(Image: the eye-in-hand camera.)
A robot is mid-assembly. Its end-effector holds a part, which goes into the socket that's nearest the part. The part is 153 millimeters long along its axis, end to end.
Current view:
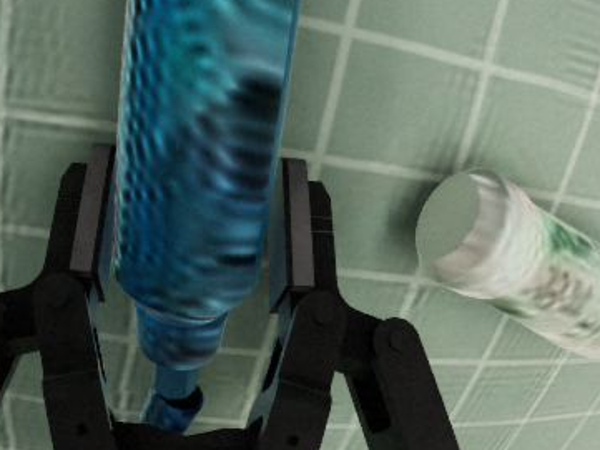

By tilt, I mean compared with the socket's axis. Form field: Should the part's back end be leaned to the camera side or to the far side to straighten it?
The back end should be leaned 9° to the far side.
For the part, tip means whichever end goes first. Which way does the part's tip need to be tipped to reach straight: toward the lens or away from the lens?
Toward the lens, by 9°.
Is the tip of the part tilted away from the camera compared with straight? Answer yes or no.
yes
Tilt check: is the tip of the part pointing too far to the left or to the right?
right
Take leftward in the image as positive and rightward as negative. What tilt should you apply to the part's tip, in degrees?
13°
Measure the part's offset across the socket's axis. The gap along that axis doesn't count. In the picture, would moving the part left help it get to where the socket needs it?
No
